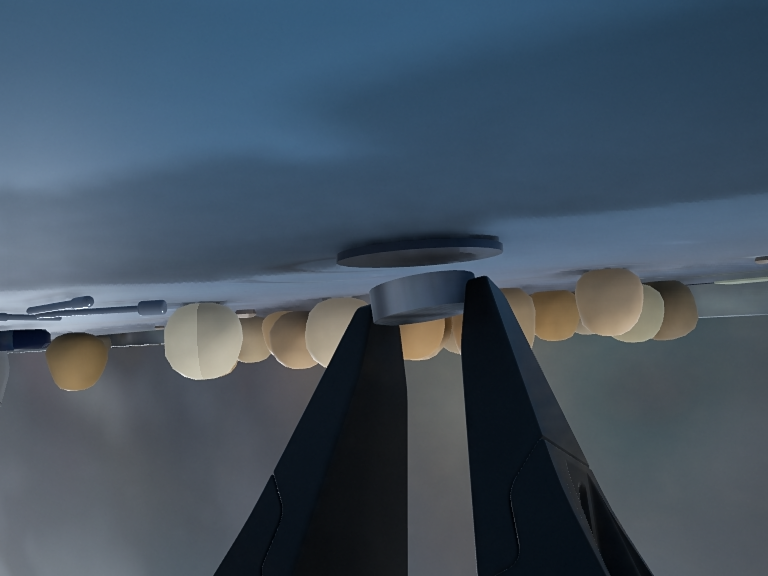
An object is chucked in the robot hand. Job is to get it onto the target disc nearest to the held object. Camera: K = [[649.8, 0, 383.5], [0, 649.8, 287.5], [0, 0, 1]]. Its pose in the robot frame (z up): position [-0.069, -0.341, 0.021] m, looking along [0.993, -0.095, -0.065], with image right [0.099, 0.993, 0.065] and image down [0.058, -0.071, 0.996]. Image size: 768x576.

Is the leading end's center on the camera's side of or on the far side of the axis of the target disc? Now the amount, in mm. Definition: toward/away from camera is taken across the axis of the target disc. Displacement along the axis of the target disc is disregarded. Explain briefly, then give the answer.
Leading end at (421, 284), target disc at (419, 258)
Gap along the axis ≈ 4.3 mm
Pushed straight on, it lands at (420, 261)
Its miss has a component of 2.7 px away from the camera
Scale that way ≈ 0.56 px/mm
Offset = 2.7 / 0.56 = 4.8 mm
So: Far side, 4.8 mm
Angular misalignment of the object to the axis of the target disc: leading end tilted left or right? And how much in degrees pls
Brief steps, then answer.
Leading end at (421, 284)
10 mm back along its center line: (430, 336)
If it were straight, that would be at (425, 337)
The difference has a component of 5.4 px right
At about 5.39 px/mm, that's 5.4 / 5.39 = 1.0 mm
Its rear end leans asin(1.0 / 10) = 6° that way, so its leading end points left
So: Left, 6 deg
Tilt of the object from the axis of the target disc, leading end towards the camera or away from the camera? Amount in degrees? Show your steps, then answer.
If it were straight, the object would be seen about 86° from end-on
It's seen about 79° from end-on
Its rear end leans 86 - 79 = 7° towards the camera, so its leading end points away from the camera
So: Away, 7 deg
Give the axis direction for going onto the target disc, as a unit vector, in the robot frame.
[0.00, 0.00, -1.00]
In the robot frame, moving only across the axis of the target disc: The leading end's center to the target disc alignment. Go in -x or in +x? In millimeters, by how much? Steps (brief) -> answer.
Move right ≈ -0.1 mm, along [0.04, 1.00, 0.00]
Move away from the camera ≈ -4.7 mm, along [1.00, -0.04, 0.00]
x: -0.1 × 0.04 + -4.7 × 1.0 = -4.7 mm
So: -x, 4.7 mm
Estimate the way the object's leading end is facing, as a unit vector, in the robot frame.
[0.11, -0.10, -0.99]
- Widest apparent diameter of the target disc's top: 166 px
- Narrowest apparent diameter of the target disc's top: 18 px
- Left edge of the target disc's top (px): (336, 264)
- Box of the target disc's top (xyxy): [337, 247, 502, 268]
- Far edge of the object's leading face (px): (422, 293)
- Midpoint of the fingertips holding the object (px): (434, 294)
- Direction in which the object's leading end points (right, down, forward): [-0.16, -0.97, 0.19]
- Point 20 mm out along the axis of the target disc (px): (426, 369)
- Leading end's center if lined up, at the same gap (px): (420, 282)
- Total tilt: 9 deg
